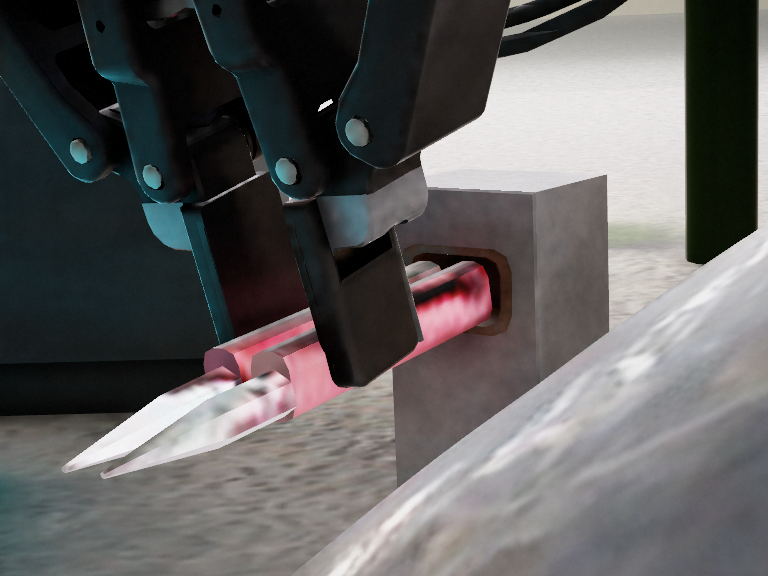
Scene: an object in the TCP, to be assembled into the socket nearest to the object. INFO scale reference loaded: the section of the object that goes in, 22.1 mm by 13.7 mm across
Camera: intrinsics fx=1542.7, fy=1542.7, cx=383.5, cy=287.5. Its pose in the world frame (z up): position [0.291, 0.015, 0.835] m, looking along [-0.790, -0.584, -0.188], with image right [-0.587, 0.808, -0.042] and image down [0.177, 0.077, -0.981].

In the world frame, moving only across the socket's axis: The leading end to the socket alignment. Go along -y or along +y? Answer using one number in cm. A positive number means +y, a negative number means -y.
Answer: 0.0
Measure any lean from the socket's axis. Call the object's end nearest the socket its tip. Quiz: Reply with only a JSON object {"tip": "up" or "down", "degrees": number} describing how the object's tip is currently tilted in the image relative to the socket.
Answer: {"tip": "up", "degrees": 5}
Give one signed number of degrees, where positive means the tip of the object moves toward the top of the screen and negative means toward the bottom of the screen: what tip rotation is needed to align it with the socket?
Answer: -5
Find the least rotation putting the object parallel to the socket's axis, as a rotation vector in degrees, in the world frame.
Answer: [0, -6, 3]
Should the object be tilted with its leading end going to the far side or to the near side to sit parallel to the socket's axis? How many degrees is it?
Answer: 5° to the far side
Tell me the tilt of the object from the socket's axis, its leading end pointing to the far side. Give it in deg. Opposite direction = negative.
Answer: -5
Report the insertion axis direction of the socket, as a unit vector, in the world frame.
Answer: [-1.00, 0.00, 0.00]
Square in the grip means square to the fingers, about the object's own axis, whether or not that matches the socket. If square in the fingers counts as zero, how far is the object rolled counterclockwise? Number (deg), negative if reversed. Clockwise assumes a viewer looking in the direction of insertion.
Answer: 0
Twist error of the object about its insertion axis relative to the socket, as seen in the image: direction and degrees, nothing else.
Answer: counterclockwise 5°
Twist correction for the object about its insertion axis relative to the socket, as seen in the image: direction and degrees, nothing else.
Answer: clockwise 5°
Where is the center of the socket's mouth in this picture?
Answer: (454, 289)
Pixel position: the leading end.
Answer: (450, 291)
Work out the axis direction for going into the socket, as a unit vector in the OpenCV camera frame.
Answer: [0.59, -0.18, 0.79]
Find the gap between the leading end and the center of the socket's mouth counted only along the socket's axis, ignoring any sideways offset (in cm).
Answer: 0.2
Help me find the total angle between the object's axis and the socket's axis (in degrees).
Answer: 7
